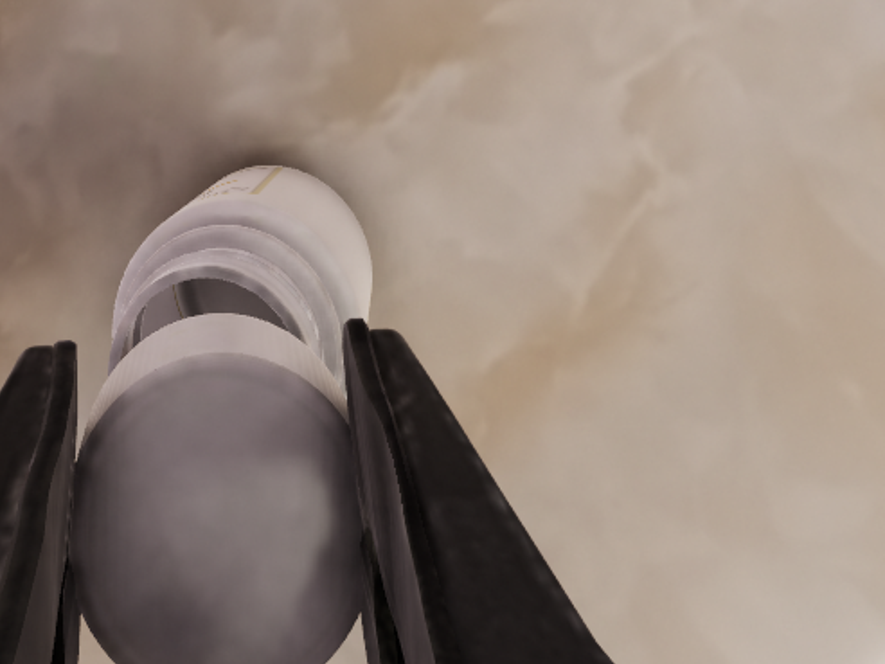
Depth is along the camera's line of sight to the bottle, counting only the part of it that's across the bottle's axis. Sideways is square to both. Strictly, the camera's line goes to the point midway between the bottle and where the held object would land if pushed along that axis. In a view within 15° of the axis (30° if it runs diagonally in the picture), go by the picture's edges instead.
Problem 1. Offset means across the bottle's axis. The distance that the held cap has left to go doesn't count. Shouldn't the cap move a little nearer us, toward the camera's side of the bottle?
Yes

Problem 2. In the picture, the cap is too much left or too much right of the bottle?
Too much right

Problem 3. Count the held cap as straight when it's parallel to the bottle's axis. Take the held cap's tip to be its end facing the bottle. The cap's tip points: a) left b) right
a

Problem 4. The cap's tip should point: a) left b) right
b
